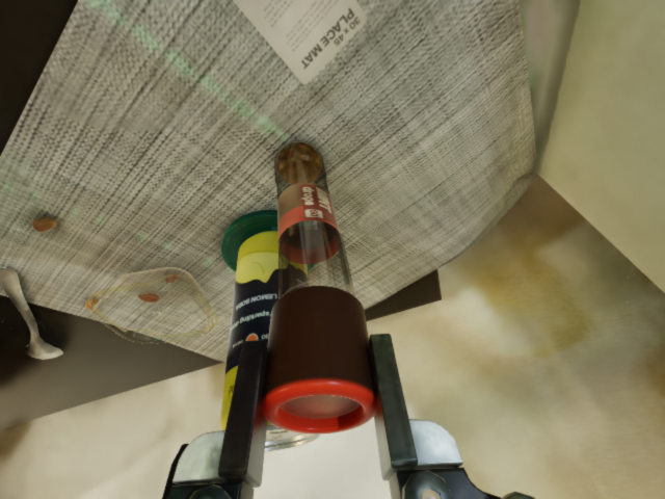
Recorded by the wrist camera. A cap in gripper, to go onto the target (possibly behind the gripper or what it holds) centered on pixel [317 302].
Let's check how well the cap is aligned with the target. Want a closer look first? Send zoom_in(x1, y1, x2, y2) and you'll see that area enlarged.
zoom_in(230, 230, 470, 470)
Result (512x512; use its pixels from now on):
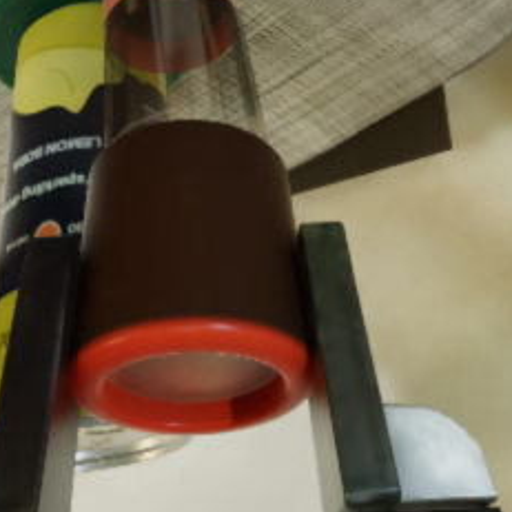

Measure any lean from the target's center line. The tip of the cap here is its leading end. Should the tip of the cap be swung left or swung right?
It should be swung left.

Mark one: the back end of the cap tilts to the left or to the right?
left

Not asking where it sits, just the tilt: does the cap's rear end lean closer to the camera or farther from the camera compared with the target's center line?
closer

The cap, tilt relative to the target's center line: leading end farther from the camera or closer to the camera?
farther
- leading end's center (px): (189, 186)
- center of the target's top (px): (187, 155)
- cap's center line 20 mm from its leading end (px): (189, 283)
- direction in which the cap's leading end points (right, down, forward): [-0.03, -0.65, 0.76]
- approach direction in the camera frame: [-0.13, -0.73, 0.67]
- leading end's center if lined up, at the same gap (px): (190, 186)
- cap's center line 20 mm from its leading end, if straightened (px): (201, 288)
